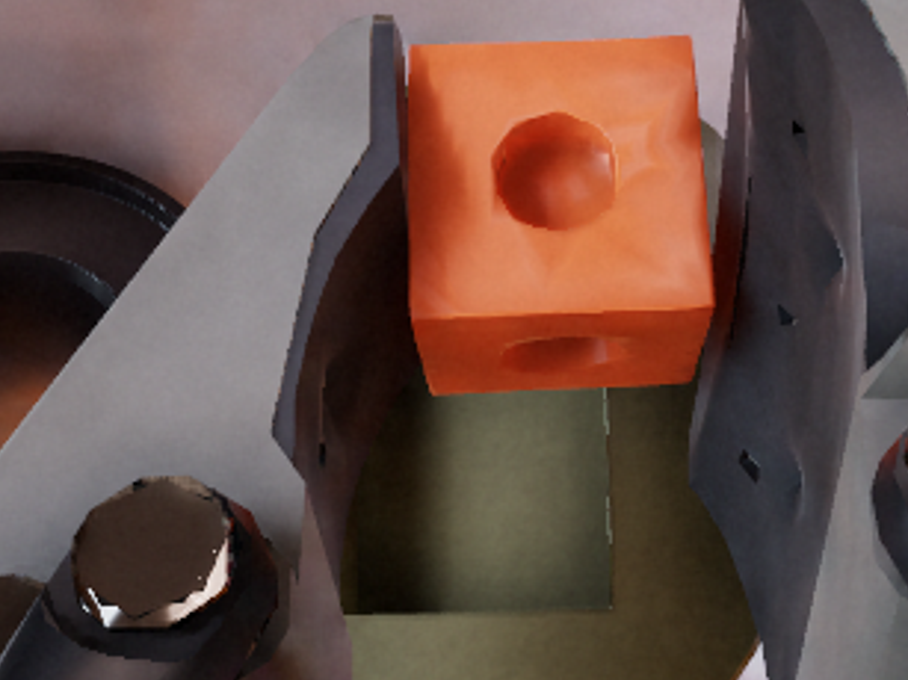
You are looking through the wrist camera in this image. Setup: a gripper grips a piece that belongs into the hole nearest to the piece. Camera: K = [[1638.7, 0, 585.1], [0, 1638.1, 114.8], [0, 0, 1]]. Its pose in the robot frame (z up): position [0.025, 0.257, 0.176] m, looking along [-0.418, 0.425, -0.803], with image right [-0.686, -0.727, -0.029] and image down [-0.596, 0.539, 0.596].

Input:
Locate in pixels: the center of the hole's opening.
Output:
(474, 472)
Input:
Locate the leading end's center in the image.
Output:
(555, 265)
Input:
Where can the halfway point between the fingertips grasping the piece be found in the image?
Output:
(553, 44)
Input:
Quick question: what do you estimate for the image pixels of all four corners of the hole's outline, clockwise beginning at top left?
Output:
(343, 342), (604, 336), (612, 609), (337, 616)
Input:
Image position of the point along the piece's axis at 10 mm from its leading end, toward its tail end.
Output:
(556, 221)
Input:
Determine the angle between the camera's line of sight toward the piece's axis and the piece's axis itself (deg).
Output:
19
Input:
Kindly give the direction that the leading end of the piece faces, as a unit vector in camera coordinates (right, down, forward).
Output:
[-0.02, 0.40, 0.92]
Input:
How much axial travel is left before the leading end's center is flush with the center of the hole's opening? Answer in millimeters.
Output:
Hard to tell when looking along the axis: roughly 17 to 33 mm. A side view would settle it.
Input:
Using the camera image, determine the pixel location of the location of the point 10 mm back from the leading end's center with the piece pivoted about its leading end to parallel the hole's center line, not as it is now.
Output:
(552, 232)
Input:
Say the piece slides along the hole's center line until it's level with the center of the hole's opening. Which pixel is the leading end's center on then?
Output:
(561, 322)
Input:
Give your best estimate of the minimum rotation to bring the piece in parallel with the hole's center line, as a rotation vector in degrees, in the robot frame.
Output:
[-4, -3, 1]
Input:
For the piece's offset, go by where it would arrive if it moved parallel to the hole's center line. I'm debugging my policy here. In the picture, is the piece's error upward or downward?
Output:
Upward
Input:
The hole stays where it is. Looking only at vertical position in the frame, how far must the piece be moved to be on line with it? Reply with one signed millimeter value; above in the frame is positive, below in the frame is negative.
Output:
-13.3 mm
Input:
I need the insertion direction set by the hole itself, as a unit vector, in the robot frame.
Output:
[-0.59, 0.57, -0.57]
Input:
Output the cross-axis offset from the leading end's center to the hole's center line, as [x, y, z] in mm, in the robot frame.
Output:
[-0.6, 10.4, 11.1]
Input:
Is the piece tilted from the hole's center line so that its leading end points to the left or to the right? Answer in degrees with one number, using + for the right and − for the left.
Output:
-1
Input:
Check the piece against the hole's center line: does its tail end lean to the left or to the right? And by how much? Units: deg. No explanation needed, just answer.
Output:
1° right
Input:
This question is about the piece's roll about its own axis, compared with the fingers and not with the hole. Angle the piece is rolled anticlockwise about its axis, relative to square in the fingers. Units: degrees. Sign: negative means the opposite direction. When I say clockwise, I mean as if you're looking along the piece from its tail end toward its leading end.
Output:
+1
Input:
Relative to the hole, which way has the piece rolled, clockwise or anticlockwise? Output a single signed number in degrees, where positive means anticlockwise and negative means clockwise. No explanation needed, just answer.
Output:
+2
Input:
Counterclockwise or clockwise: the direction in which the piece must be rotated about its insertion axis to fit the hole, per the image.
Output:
clockwise
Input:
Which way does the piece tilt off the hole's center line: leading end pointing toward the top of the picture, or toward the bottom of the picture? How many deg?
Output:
5° down
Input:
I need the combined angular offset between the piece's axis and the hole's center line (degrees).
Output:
5
